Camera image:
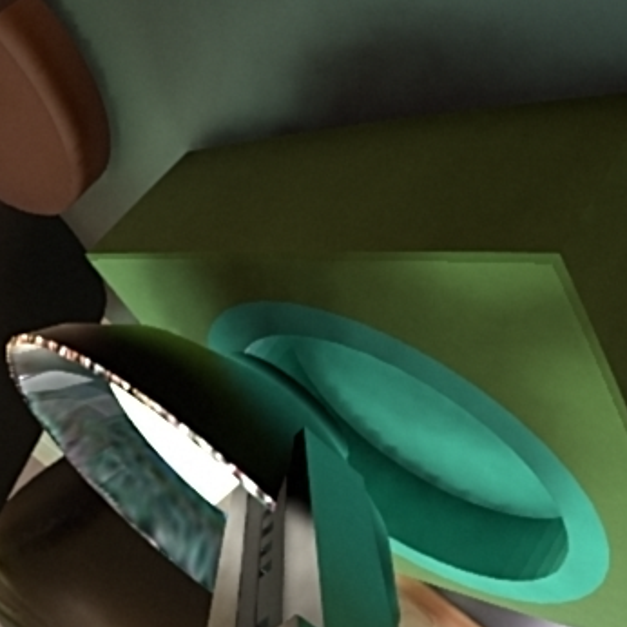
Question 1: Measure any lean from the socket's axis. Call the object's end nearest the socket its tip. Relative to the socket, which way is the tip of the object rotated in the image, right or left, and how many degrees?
Right, 3.1 degrees
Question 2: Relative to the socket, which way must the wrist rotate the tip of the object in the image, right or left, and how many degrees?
Left, 3.1 degrees
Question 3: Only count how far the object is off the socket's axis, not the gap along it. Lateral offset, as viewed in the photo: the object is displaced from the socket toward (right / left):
Left
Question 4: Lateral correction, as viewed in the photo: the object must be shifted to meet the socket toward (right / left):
Right
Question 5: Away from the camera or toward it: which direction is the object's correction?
Away from the camera.
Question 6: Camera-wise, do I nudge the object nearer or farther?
farther
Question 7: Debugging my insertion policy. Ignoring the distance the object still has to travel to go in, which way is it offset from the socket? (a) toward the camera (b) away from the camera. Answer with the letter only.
a
